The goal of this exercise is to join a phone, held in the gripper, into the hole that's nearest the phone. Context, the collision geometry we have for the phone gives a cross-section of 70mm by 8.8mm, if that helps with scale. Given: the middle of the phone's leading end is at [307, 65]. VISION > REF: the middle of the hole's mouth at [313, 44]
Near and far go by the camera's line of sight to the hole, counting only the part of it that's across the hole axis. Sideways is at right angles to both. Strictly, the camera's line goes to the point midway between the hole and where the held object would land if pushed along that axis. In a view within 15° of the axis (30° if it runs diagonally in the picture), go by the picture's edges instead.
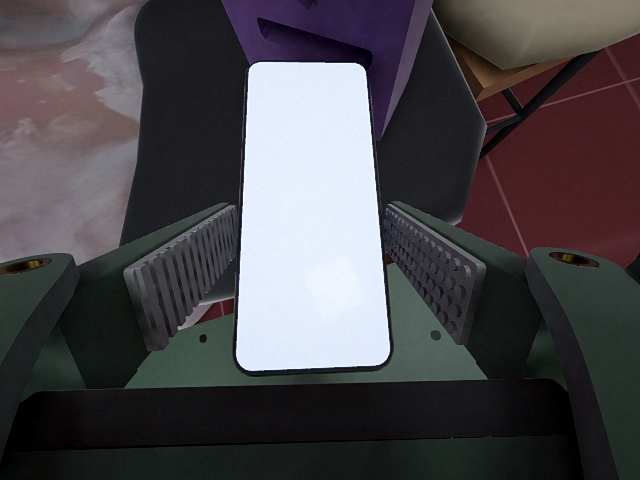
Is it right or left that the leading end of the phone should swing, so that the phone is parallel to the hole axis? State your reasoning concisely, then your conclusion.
Leading end at [307, 65]
50 mm back along its center line: [309, 141]
If it were straight, that would be at [269, 139]
The difference has a component of 34.7 px right
At about 1.91 px/mm, that's 34.7 / 1.91 = 18.2 mm
Its tail end leans asin(18.2 / 50) = 21° that way, so its leading end points left
Answer: Right

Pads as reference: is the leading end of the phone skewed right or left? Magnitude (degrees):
Left, 1°

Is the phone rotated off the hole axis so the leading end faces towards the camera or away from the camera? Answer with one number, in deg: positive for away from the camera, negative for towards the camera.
18

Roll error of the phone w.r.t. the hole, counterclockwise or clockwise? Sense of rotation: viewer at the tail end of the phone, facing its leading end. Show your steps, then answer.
Across its leading end, its midline runs from [255, 65] to [359, 65]
Matched to the hole, that would run from [257, 71] to [360, 59]
So it's rolled about 7° clockwise
Answer: Clockwise

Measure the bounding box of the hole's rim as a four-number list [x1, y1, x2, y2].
[255, 16, 373, 72]

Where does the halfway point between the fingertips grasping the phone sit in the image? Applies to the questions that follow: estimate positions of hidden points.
[311, 222]

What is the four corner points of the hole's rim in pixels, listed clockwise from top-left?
[255, 16], [373, 51], [370, 72], [262, 38]

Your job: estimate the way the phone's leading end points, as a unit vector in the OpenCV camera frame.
[-0.03, -0.97, 0.22]

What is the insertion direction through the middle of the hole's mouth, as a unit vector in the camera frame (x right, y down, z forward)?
[0.42, -0.90, 0.10]

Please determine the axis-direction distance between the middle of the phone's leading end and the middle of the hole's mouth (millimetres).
14.9 mm

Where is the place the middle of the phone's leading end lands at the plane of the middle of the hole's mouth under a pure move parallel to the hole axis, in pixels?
[318, 44]
